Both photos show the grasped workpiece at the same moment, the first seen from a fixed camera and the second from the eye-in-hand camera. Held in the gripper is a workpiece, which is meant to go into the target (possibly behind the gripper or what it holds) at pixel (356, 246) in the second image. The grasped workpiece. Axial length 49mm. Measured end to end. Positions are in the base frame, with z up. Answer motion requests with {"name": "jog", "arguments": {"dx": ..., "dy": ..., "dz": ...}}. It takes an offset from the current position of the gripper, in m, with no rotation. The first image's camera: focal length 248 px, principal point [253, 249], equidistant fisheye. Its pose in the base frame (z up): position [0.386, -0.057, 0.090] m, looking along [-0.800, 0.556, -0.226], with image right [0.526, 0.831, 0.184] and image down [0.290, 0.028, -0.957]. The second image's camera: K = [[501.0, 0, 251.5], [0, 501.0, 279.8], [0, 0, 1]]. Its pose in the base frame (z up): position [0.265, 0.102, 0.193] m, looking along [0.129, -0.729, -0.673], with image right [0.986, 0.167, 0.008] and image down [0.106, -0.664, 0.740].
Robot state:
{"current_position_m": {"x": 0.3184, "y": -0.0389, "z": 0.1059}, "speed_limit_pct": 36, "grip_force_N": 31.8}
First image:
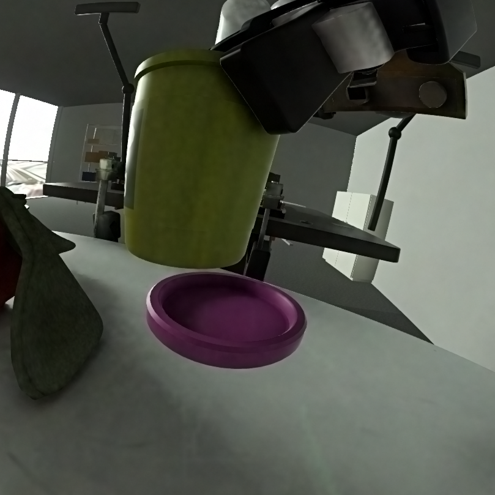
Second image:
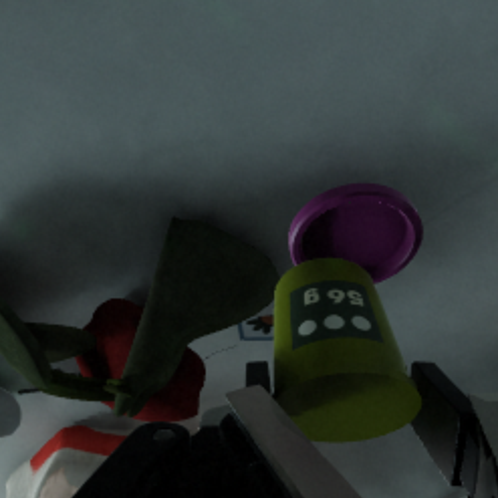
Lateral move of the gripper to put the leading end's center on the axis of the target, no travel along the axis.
{"name": "jog", "arguments": {"dx": 0.0107, "dy": 0.0123, "dz": 0.0000}}
